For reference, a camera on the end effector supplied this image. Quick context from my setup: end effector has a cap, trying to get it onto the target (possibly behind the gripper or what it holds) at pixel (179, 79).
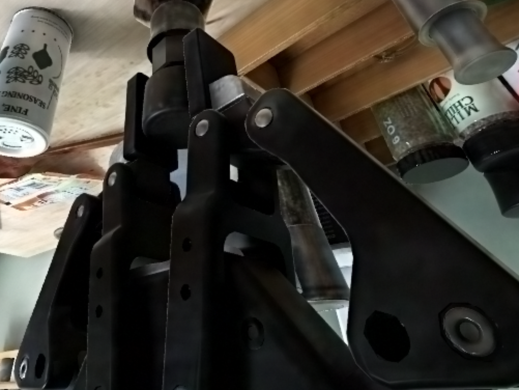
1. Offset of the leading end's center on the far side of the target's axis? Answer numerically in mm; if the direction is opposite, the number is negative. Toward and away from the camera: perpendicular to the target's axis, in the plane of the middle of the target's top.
-2

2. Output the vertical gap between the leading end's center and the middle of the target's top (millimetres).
8 mm

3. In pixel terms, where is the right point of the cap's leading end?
(215, 88)

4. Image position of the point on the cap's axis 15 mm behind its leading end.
(181, 122)

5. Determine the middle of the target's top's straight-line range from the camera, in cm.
14.0 cm

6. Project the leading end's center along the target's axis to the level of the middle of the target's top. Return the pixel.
(179, 74)

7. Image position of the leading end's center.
(180, 89)
